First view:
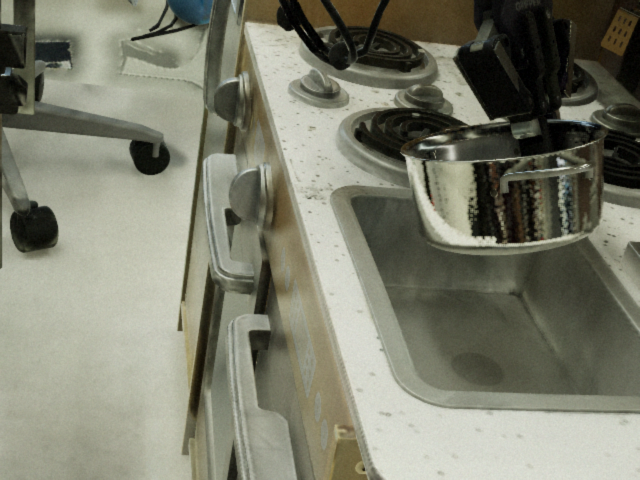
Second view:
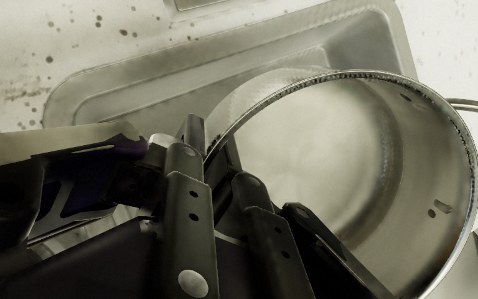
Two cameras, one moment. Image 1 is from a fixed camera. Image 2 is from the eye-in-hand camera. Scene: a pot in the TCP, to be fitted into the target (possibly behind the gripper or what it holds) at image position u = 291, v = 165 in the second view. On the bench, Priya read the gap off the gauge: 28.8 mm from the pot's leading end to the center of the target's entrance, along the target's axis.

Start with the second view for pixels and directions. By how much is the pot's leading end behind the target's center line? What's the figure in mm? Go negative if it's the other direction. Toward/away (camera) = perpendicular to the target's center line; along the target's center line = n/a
-17.4
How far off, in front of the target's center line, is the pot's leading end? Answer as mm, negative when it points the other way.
+17.4
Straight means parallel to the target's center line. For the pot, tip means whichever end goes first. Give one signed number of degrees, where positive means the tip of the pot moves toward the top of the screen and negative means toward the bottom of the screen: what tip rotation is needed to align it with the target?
-20
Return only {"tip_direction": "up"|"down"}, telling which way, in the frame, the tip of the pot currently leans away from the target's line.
{"tip_direction": "up"}
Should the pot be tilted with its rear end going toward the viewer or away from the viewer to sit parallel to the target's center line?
Away
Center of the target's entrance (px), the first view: (498, 284)
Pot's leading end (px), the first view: (509, 233)
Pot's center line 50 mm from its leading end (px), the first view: (503, 158)
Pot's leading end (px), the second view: (291, 169)
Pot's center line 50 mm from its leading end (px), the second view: (326, 214)
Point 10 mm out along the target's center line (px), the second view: (300, 166)
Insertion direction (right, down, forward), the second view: [-0.39, -0.02, 0.92]
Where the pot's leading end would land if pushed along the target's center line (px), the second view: (267, 166)
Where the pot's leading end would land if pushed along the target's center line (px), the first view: (499, 271)
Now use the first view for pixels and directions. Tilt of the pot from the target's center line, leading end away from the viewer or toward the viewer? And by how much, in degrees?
Toward, 10°
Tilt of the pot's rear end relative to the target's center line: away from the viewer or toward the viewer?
Away
